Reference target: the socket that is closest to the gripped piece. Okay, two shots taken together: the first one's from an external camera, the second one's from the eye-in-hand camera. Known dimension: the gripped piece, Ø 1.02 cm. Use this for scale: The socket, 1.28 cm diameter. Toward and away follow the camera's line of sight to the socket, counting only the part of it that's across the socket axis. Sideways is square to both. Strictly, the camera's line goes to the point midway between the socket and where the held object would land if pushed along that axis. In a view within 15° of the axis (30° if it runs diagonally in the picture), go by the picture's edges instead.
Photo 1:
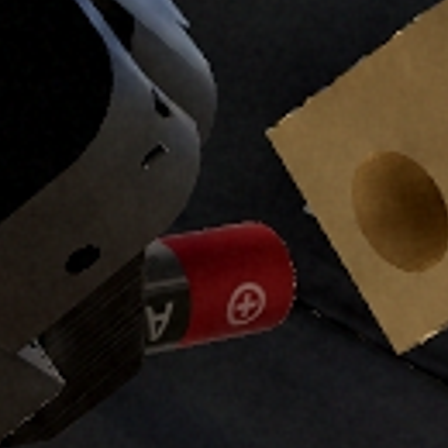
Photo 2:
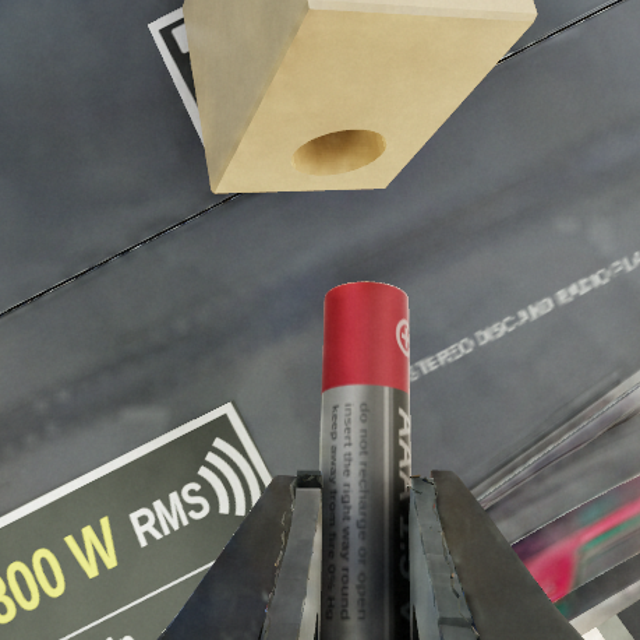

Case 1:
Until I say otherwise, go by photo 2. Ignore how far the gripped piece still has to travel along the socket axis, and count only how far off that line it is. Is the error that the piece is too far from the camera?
No

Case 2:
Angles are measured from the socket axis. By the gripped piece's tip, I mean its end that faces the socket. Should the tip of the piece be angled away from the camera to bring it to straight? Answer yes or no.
no

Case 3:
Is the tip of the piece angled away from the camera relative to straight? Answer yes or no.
yes

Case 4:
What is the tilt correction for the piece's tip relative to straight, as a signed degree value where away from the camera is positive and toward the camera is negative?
-6.2°

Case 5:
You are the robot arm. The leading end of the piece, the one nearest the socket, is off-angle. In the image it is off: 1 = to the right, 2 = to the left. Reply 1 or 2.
1

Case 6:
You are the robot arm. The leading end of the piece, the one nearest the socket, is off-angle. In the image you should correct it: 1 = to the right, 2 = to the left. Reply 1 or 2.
2

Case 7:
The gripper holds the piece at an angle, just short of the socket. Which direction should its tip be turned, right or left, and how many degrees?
Left, 11.8 degrees
